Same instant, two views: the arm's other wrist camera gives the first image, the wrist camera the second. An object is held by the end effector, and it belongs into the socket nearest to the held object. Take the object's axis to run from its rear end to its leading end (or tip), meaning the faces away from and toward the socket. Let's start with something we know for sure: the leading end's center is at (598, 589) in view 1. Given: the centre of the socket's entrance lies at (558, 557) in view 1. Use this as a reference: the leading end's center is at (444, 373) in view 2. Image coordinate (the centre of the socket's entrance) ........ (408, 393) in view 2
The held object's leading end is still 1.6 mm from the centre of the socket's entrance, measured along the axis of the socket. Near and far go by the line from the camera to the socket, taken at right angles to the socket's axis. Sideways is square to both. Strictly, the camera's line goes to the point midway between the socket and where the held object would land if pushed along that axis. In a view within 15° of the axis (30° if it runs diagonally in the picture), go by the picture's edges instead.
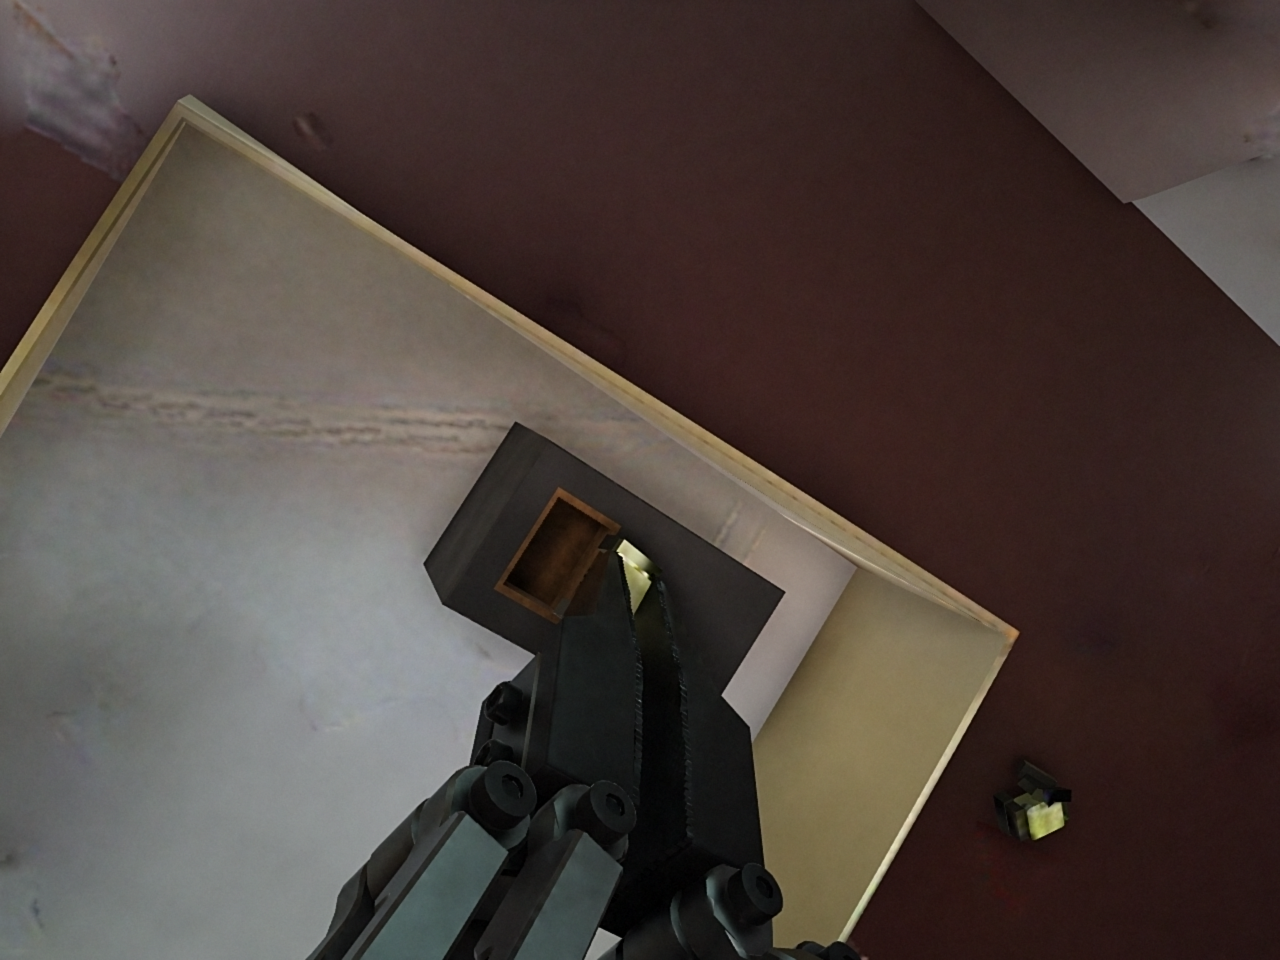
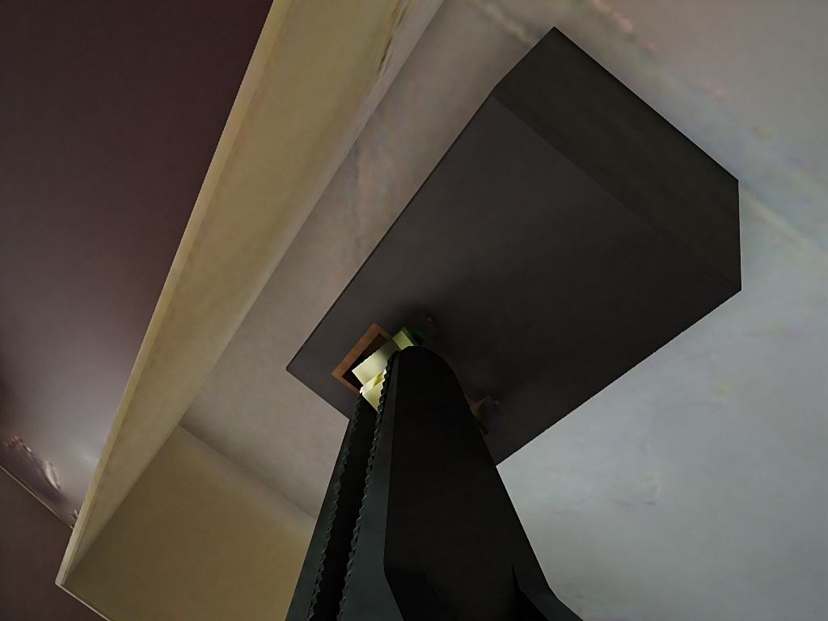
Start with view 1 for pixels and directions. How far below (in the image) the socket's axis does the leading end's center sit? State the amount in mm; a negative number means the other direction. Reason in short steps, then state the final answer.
Leading end at (598, 589), socket at (558, 557)
Gap along the axis ≈ 1.6 mm
Pushed straight in, it lands at (595, 586)
Its miss has a component of 33.0 px toward the bottom of the picture
Scale that way ≈ 5.55 px/mm
Offset = 33.0 / 5.55 = 5.9 mm
Answer: 5.9

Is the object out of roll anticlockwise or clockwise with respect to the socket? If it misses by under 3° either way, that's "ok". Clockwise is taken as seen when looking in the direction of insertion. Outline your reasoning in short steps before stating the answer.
Across its leading end, its midline runs from (575, 623) to (621, 556)
Matched to the socket, that would run from (578, 625) to (617, 553)
So it's rolled about 7° clockwise
Answer: Clockwise

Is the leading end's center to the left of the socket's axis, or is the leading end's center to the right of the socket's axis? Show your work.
Leading end at (598, 589), socket at (558, 557)
Gap along the axis ≈ 1.6 mm
Pushed straight in, it lands at (595, 586)
Its miss has a component of 37.1 px to the right
Scale that way ≈ 5.56 px/mm
Offset = 37.1 / 5.56 = 6.7 mm
Answer: Right

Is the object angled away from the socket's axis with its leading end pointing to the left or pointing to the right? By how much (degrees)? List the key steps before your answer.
Leading end at (598, 589)
10 mm back along its center line: (621, 594)
If it were straight, that would be at (614, 605)
The difference has a component of 6.9 px to the right
At about 5.8 px/mm, that's 6.9 / 5.8 = 1.2 mm
Its rear end leans asin(1.2 / 10) = 7° that way, so its leading end points to the left
Answer: Left, 7°

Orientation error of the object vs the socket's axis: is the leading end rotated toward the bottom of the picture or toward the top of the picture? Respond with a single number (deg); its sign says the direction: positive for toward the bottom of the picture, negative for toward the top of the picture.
9

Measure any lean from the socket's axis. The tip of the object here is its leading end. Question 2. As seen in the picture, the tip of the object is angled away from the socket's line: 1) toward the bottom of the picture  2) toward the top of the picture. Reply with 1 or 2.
1
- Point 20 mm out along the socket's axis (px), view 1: (589, 587)
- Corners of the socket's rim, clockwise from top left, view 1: (558, 496), (612, 530), (558, 616), (502, 584)
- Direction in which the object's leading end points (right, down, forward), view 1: [-0.42, 0.00, 0.91]
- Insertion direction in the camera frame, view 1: [-0.31, -0.16, 0.94]
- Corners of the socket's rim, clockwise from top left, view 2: (379, 333), (479, 412), (434, 449), (341, 376)
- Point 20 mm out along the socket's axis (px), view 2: (346, 498)
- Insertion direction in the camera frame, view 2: [0.36, -0.53, 0.76]
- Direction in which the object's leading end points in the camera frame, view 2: [0.51, -0.39, 0.77]
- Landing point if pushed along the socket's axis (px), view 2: (447, 366)

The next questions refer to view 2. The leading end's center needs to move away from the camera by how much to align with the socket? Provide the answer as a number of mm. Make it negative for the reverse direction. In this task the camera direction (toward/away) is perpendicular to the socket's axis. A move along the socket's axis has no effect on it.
8.4

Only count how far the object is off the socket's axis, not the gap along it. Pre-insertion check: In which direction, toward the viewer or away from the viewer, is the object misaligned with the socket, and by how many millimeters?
Toward the viewer, 8.4 mm
